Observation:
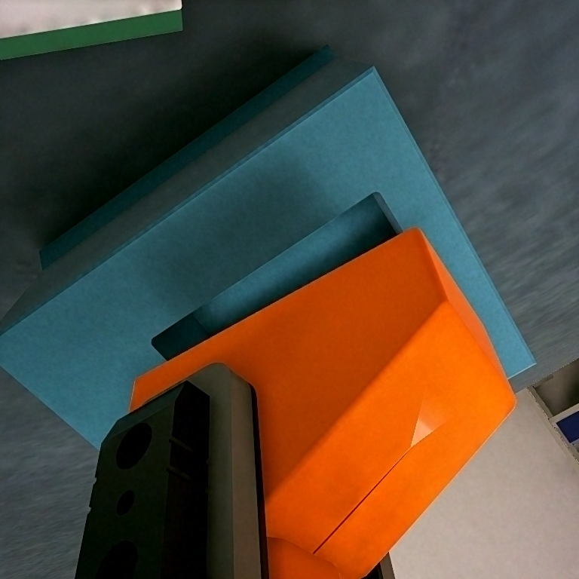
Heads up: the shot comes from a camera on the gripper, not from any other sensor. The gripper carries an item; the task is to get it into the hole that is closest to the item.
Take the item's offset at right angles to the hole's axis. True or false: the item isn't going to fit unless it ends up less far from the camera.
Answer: False
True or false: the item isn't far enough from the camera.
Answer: True
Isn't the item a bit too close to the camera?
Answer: Yes
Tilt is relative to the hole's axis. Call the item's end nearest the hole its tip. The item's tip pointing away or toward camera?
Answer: toward
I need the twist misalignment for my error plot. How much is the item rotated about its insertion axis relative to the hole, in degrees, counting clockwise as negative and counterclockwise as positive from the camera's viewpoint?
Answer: 2°
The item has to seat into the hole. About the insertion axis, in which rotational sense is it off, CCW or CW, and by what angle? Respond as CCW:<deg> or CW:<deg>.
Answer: CCW:2
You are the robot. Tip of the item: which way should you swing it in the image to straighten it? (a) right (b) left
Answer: b
